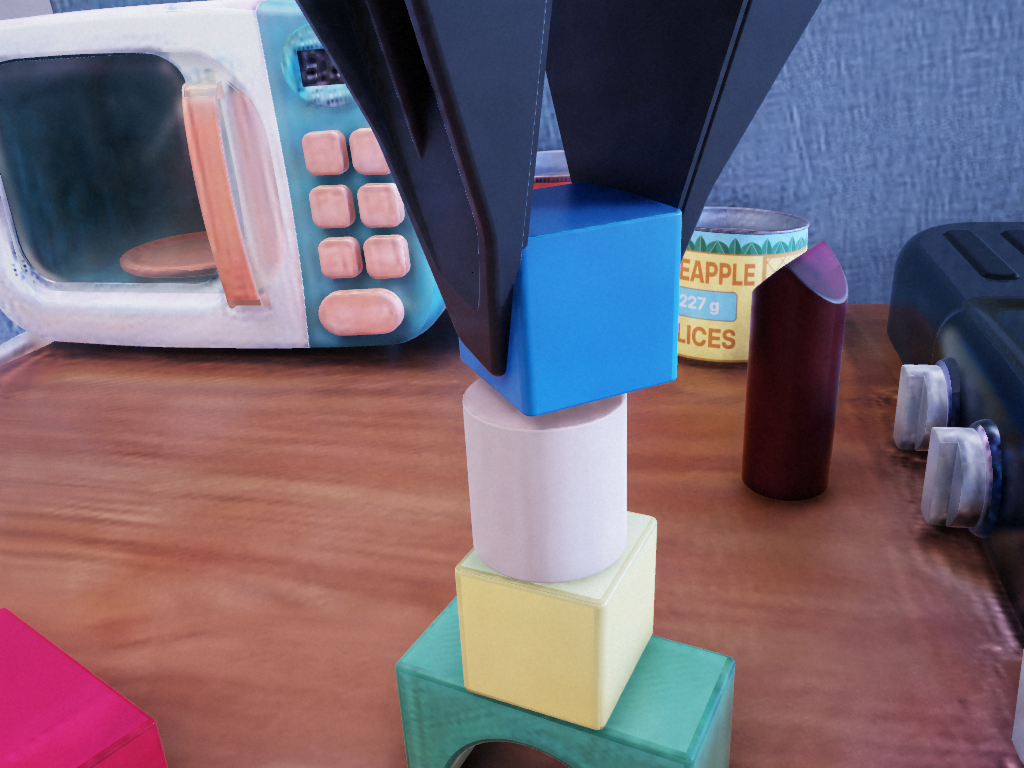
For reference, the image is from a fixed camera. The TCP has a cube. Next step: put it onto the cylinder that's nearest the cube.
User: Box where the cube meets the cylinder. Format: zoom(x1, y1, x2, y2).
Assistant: zoom(450, 120, 830, 500)
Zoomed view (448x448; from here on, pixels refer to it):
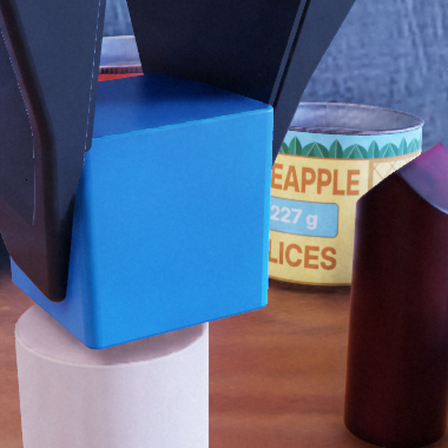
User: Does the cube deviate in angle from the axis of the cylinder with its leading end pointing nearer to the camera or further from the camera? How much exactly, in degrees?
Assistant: further, 1°
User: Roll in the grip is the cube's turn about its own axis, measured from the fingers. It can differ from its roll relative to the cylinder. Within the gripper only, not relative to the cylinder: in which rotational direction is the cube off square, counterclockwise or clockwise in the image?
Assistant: Clockwise
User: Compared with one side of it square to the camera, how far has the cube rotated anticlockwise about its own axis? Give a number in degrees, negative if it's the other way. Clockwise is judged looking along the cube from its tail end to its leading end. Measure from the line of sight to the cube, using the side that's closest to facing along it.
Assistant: 27
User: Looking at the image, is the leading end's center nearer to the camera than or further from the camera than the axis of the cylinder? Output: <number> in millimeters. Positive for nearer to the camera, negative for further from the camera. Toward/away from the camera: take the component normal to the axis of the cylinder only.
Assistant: -3.3
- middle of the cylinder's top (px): [111, 321]
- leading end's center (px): [135, 293]
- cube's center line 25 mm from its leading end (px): [131, 129]
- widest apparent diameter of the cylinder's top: 194 px
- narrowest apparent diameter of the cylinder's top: 79 px
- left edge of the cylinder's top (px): [14, 324]
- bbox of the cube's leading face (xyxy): [9, 245, 273, 353]
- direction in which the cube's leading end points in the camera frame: [0.05, 0.91, 0.41]
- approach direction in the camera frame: [0.05, 0.92, 0.40]
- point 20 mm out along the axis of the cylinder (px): [106, 191]
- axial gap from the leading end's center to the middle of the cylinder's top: 3.0 mm
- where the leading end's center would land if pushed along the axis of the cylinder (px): [136, 312]
